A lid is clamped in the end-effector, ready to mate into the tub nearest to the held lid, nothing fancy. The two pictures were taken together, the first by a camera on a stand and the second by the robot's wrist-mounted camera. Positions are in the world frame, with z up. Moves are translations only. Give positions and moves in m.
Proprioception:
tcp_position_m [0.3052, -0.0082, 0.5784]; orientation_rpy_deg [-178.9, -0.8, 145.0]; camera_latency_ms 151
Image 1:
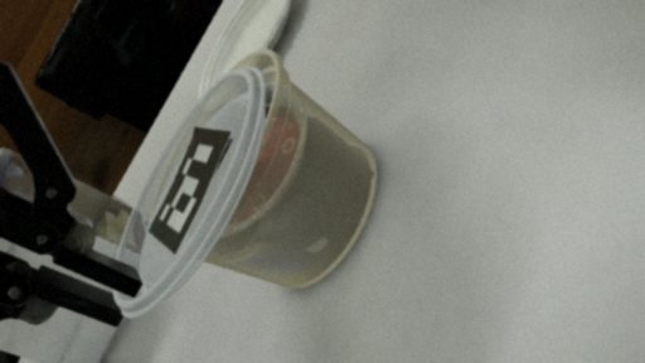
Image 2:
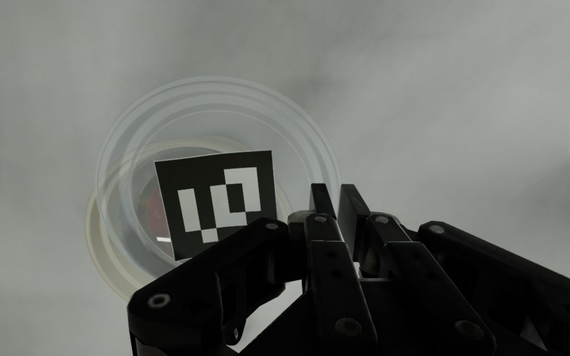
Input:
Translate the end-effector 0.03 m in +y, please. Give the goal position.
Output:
[0.3052, 0.0218, 0.5784]
